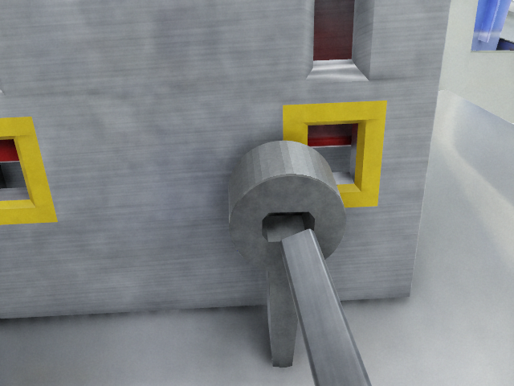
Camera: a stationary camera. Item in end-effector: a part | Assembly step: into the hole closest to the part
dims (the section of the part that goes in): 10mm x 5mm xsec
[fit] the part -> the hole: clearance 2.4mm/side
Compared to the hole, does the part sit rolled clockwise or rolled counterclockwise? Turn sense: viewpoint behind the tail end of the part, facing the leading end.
Counterclockwise
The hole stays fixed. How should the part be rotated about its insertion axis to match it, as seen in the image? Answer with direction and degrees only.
clockwise 22.1 degrees
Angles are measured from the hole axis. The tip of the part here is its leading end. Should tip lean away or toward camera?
toward
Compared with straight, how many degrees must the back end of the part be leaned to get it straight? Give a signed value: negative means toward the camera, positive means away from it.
+4.7°
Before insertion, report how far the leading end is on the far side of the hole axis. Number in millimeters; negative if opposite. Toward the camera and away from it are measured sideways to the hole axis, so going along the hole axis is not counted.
+0.9
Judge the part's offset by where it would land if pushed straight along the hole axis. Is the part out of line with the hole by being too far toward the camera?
No
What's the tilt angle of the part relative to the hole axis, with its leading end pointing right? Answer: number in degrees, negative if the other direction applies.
-3.0
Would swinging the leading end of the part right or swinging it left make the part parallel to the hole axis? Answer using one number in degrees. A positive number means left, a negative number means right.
-3.0
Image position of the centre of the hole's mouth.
(288, 227)
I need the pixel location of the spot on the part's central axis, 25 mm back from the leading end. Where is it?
(313, 292)
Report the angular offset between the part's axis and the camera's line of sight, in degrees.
31.2
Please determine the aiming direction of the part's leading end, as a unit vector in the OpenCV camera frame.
[-0.09, -0.42, 0.90]
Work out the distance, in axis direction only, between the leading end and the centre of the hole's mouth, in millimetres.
5.4
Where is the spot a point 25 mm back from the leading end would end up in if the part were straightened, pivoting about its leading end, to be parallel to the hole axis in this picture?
(309, 300)
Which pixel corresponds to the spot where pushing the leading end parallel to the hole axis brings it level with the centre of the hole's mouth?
(295, 228)
